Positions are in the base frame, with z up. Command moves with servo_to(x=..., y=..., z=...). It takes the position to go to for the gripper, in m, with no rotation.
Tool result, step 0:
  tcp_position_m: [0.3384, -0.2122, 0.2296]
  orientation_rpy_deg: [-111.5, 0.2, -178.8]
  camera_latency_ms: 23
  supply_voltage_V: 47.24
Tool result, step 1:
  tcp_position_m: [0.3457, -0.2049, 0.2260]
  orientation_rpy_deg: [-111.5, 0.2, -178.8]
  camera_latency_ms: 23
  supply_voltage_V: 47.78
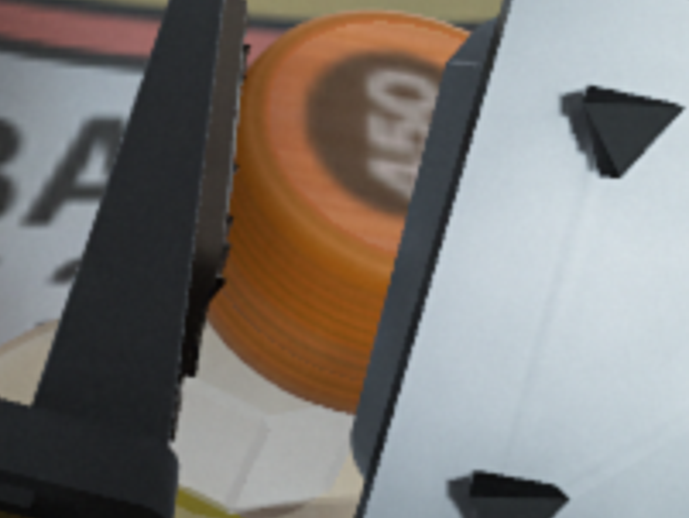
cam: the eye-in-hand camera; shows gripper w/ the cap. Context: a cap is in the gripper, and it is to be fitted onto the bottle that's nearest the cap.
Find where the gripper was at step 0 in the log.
[0.3384, -0.2122, 0.2296]
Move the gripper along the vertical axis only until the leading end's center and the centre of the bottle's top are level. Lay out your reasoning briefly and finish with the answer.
Now at [0.3457, -0.2049, 0.2260]
Move by [0.0000, 0.0000, -0.0062]
x: 0.3457 + 0.0000 = 0.3457
y: -0.2049 + 0.0000 = -0.2049
z: 0.2260 - 0.0062 = 0.2198
Final answer: servo_to(x=0.3457, y=-0.2049, z=0.2198)
